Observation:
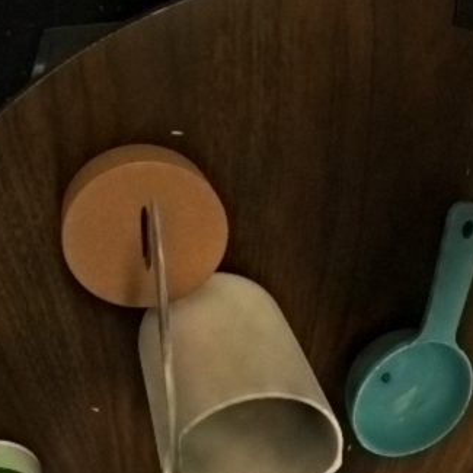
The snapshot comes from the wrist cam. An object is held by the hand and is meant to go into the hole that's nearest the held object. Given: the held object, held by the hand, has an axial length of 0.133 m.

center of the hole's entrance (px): (146, 239)
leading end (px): (153, 225)
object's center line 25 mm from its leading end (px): (159, 278)
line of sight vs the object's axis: 48°
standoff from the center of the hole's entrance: 35.9 mm
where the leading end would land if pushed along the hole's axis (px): (141, 191)
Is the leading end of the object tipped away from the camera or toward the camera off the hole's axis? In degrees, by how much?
23° toward
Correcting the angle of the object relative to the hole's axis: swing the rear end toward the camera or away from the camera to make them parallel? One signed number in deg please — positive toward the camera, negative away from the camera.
23
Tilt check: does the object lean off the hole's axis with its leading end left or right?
right
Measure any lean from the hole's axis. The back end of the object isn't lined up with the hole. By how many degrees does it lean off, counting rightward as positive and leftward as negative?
-9°
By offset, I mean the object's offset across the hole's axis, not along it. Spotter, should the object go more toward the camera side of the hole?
No
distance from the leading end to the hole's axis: 22.6 mm
